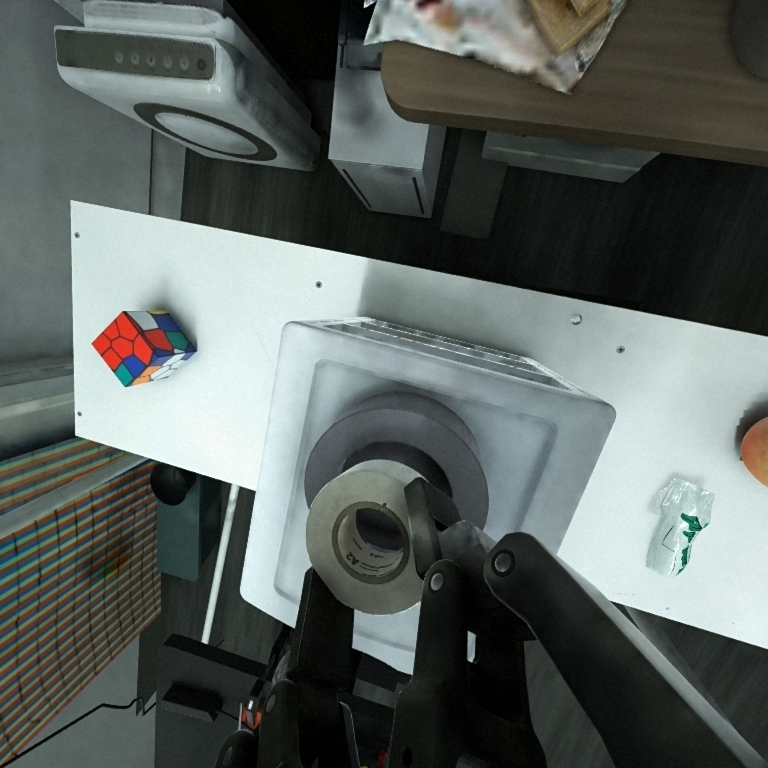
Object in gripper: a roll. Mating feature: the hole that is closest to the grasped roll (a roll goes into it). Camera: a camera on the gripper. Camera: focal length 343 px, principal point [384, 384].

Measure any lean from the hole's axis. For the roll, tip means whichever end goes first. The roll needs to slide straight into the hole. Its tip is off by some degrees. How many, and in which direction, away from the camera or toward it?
10.1 degrees, away from the camera.

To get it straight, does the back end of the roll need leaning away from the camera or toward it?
Away from the camera

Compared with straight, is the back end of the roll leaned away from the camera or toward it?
Toward the camera

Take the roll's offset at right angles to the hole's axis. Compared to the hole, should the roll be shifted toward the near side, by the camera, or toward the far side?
Toward the near side, 0.9 mm.

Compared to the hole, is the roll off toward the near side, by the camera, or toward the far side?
Toward the far side, 0.9 mm.

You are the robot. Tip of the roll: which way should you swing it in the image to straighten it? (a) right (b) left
b
